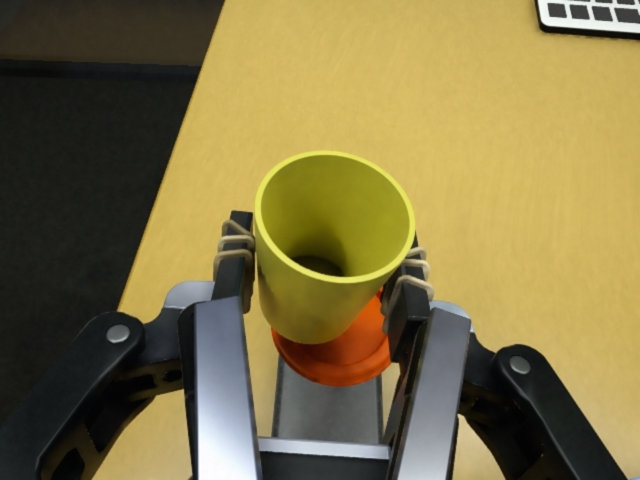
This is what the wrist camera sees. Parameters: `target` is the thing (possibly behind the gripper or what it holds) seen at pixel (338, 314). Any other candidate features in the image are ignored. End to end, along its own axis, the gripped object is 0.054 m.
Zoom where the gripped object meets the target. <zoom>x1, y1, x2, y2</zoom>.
<zoom>200, 110, 440, 350</zoom>
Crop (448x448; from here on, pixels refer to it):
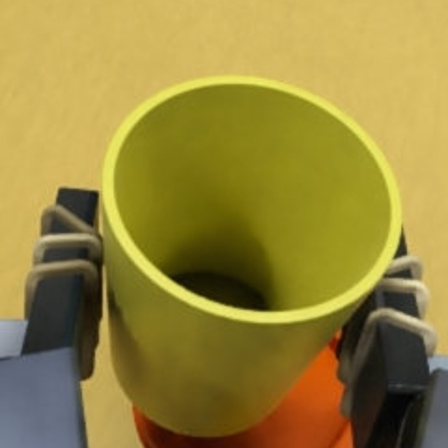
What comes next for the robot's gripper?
Tilt the gripped object's top 10° left and 2° to the far side, pivoting on its lower end. Shift the gripped object 11.2 mm right and 1.1 mm to the near side. Then guide it straight in.
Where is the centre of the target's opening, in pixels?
[258, 382]
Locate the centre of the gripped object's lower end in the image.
[202, 351]
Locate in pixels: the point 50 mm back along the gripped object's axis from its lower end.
[250, 202]
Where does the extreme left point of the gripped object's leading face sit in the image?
[109, 343]
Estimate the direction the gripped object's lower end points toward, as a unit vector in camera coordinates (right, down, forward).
[-0.16, 0.55, 0.82]
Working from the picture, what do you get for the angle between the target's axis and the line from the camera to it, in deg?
27°
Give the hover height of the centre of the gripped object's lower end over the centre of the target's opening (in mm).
11.1 mm
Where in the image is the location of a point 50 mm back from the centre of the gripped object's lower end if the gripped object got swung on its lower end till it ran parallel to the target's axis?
[195, 188]
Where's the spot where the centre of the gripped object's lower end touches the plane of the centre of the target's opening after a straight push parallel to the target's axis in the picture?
[203, 377]
